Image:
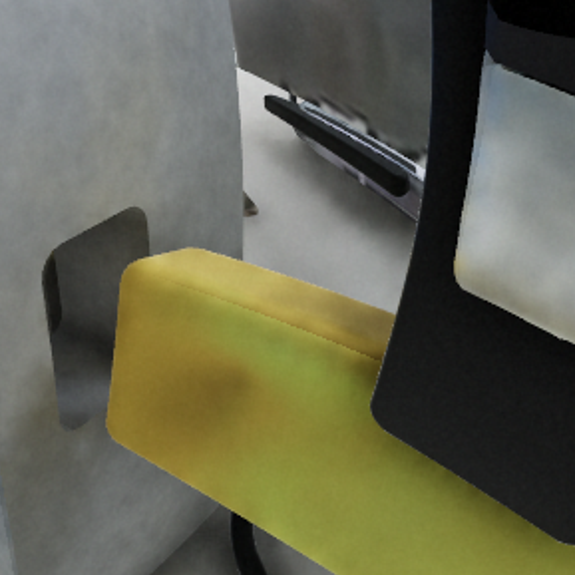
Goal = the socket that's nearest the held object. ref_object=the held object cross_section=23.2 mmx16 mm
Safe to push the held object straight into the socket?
No. Roll the held object 14 degrees anticlockwise, as seen from its tail end. Then guide it straight in.
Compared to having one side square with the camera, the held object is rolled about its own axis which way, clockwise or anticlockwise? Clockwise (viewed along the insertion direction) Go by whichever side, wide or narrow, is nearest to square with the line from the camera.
anticlockwise
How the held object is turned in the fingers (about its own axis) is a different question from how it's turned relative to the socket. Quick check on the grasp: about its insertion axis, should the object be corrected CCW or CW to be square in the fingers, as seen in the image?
CCW
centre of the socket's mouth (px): (105, 321)
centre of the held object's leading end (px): (144, 338)
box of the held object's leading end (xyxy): [96, 241, 186, 436]
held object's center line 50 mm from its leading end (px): (530, 528)
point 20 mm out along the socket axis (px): (237, 380)
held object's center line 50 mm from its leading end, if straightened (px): (527, 533)
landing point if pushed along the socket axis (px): (106, 322)
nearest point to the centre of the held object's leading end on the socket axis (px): (143, 338)
